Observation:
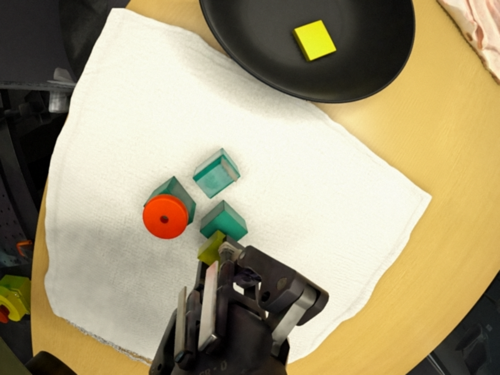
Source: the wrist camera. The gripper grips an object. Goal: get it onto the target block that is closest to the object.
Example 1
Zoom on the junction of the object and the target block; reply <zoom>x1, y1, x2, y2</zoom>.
<zoom>140, 160, 270, 290</zoom>
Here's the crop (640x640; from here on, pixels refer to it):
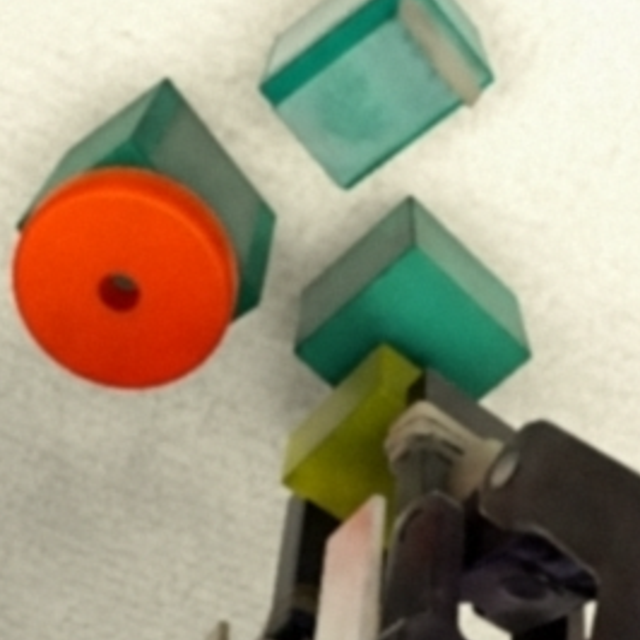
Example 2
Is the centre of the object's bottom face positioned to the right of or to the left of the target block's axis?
Left
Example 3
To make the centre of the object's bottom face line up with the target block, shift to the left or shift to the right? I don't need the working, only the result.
Right
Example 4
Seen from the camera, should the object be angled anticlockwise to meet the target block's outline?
No
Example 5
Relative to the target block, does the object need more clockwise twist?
Yes.
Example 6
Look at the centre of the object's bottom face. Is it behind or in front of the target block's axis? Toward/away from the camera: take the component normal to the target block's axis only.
Behind
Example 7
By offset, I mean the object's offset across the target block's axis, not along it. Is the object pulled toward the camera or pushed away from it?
pushed
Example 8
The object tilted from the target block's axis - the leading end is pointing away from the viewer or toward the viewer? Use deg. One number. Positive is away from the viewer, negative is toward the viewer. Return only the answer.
-2
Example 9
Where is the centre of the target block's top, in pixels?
(413, 356)
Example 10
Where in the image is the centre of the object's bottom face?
(398, 436)
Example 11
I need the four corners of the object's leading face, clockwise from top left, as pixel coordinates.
(286, 434), (383, 340), (510, 436), (412, 522)
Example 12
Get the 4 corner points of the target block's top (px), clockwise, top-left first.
(289, 353), (414, 243), (535, 358), (412, 459)
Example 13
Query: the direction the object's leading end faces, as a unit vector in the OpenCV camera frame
[-0.08, -0.35, 0.93]
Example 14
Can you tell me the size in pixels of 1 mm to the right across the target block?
5.6
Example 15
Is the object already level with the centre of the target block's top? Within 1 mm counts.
No
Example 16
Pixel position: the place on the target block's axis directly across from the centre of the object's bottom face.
(414, 380)
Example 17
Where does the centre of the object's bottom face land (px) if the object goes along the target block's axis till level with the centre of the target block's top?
(397, 410)
